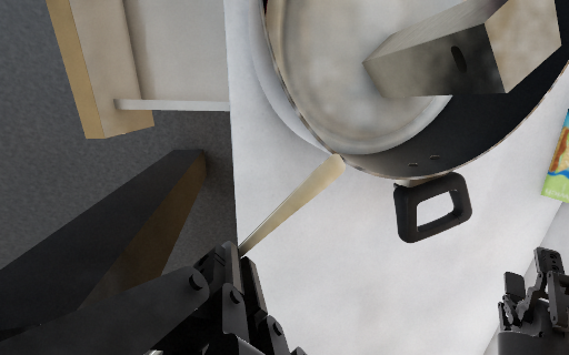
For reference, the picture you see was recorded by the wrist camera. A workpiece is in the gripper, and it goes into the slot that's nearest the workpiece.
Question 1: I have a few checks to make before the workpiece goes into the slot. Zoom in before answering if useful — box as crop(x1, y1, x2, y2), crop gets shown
crop(260, 0, 530, 270)
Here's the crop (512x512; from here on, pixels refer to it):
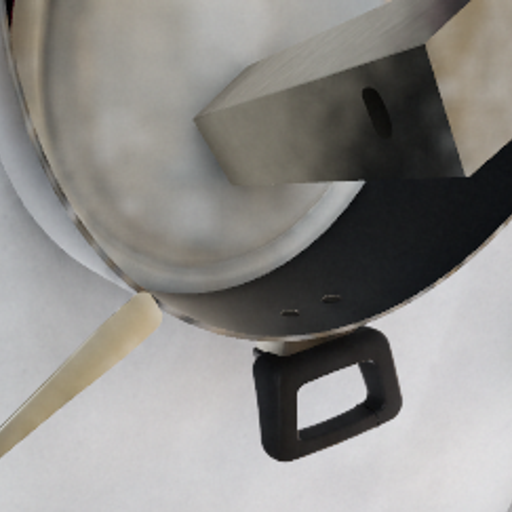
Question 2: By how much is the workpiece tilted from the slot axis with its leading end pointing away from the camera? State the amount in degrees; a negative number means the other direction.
12
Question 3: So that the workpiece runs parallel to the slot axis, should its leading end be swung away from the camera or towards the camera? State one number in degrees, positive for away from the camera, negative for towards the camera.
-12
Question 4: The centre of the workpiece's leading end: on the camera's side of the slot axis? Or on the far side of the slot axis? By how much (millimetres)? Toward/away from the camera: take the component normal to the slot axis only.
far side, 2 mm
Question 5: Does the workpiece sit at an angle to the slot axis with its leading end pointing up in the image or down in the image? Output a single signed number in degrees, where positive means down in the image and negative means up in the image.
0
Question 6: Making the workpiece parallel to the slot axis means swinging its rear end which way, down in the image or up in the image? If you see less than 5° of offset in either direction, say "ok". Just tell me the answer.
ok
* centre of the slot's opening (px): [378, 113]
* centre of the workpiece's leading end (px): [155, 304]
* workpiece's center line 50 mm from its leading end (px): [42, 406]
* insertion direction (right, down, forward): [0.72, -0.68, -0.08]
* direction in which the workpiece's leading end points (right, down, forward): [0.74, -0.65, 0.13]
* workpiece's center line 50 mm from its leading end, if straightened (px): [45, 405]
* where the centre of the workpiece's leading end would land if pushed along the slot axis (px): [366, 109]
